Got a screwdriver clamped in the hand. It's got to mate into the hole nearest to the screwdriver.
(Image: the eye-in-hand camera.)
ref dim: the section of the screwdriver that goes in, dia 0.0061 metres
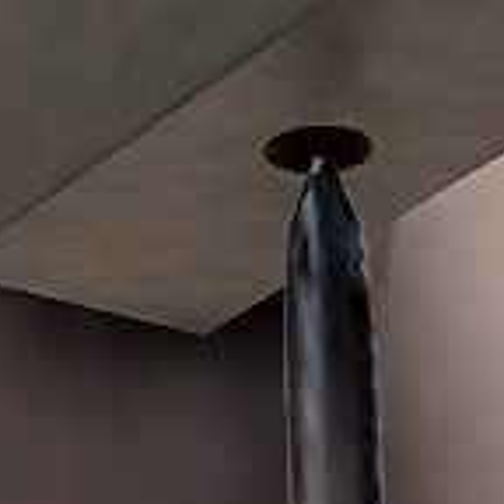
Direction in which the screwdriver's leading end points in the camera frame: [-0.02, -0.75, 0.66]

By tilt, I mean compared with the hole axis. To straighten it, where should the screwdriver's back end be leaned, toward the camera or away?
It should be leaned away from the camera.
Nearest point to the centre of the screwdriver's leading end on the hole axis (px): [319, 180]
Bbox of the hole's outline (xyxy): [263, 125, 372, 174]
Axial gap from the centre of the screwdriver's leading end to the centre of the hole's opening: 2.3 mm
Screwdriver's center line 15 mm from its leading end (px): [330, 354]

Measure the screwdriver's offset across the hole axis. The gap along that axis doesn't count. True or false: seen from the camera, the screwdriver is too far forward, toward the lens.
True

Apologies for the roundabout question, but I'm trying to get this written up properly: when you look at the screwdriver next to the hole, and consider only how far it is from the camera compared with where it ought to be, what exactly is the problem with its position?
It's too close to the camera
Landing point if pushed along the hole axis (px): [320, 128]
